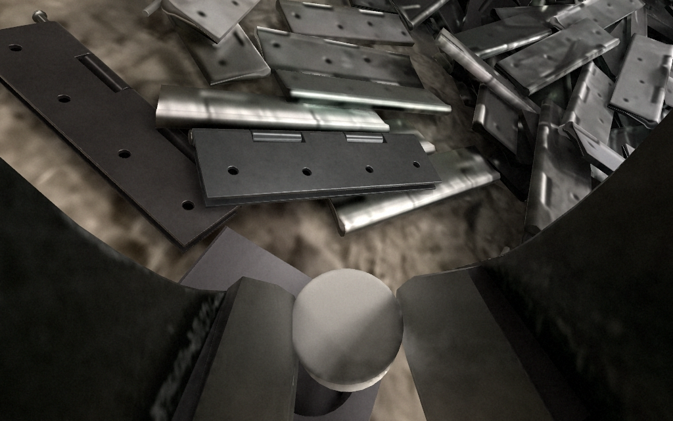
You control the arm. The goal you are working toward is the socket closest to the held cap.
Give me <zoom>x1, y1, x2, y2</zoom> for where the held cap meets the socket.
<zoom>230, 181, 470, 421</zoom>
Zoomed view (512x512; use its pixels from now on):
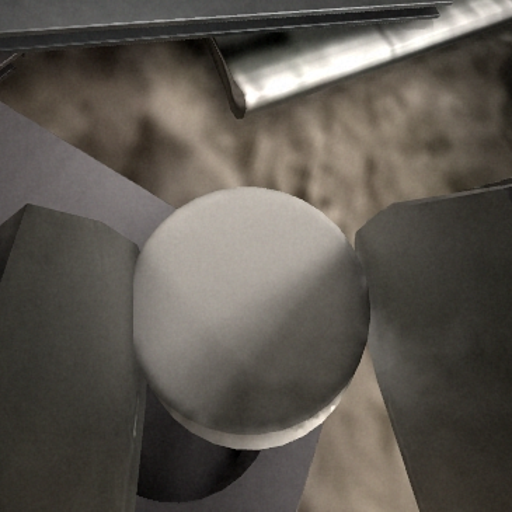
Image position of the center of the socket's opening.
[175, 372]
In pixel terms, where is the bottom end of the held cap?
[249, 329]
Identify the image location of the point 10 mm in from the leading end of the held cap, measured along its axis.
[247, 309]
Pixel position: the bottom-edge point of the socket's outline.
[170, 502]
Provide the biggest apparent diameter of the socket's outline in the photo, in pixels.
240
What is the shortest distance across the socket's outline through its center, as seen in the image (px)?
213
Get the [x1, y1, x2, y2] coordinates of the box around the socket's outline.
[63, 262, 277, 501]
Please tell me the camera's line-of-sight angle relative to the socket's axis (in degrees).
23
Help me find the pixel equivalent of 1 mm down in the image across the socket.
7.2
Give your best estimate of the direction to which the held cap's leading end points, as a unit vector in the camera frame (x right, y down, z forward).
[0.04, 0.55, 0.83]
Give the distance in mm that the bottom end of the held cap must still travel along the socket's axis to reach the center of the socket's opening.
12 mm
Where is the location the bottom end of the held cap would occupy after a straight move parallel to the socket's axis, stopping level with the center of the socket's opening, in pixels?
[216, 352]
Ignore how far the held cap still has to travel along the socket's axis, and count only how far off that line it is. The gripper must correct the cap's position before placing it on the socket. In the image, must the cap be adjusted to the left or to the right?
To the left
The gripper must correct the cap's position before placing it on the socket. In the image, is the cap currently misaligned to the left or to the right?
To the right
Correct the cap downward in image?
Yes
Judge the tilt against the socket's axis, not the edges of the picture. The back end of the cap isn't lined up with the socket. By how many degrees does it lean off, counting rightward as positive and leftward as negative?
-25°
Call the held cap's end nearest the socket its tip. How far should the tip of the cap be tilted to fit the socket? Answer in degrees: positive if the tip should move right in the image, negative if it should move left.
-25°
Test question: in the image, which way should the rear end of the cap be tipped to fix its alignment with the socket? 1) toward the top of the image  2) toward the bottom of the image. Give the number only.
1
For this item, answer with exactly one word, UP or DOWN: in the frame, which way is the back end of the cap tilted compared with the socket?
DOWN
